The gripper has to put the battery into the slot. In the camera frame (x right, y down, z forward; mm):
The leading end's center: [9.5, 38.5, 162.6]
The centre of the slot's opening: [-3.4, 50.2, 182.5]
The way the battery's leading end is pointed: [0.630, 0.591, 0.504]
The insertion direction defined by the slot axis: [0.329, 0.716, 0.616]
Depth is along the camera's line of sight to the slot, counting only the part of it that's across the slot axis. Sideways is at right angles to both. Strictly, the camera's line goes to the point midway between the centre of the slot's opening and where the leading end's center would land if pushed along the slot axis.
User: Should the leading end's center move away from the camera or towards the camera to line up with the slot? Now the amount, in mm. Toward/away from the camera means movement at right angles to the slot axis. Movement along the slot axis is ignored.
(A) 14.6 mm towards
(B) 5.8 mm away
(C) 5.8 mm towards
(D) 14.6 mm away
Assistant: D
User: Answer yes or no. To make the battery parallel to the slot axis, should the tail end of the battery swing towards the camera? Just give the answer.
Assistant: Yes
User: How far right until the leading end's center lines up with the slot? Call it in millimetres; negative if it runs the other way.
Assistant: -14.7
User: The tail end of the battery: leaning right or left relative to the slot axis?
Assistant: Left
